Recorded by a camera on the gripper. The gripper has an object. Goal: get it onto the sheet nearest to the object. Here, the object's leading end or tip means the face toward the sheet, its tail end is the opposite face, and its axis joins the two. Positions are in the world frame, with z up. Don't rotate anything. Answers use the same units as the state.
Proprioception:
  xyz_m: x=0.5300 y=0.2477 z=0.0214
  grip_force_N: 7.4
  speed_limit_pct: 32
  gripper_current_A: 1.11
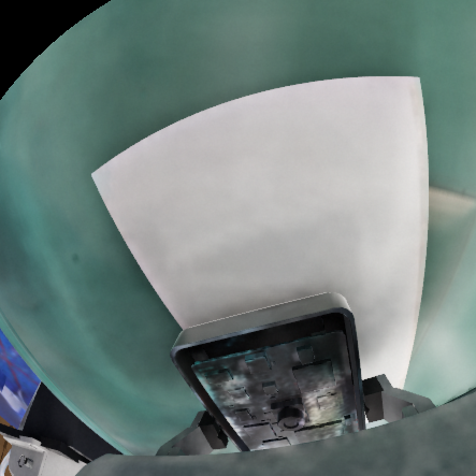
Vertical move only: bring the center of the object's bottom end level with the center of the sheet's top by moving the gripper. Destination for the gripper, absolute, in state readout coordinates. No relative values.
x=0.5300 y=0.2477 z=0.0068

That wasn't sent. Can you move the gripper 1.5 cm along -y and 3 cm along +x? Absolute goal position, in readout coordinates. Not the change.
x=0.5600 y=0.2327 z=0.0214
